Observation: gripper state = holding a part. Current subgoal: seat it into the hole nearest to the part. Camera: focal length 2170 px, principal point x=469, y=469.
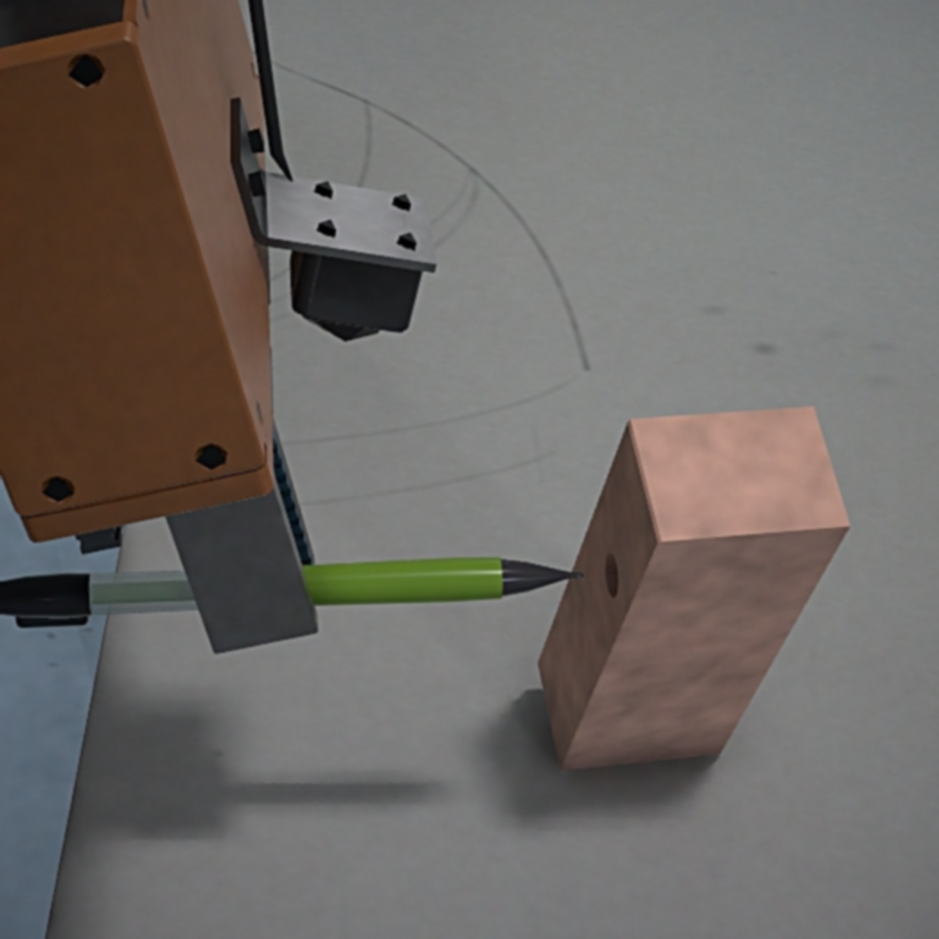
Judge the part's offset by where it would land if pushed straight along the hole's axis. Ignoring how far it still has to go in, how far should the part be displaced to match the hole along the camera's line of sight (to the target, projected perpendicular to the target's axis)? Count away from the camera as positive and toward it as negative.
+7 mm
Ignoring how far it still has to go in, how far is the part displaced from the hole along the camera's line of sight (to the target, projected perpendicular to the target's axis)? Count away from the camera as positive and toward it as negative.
-7 mm
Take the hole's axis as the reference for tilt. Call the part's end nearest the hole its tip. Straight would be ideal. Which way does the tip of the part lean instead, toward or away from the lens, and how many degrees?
Toward the lens, 7.3°
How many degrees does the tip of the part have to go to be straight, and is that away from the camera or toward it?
7.3°, away from the camera
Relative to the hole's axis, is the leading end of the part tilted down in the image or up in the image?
down
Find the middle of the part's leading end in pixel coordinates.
x=584, y=574
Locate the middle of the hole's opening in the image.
x=611, y=575
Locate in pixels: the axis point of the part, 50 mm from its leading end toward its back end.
x=362, y=583
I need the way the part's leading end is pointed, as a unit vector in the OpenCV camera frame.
[1.00, -0.04, 0.09]
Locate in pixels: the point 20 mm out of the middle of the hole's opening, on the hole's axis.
x=527, y=582
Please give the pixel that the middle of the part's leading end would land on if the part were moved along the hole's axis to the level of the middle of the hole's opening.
x=620, y=571
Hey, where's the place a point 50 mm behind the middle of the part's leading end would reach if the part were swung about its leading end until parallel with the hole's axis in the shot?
x=365, y=593
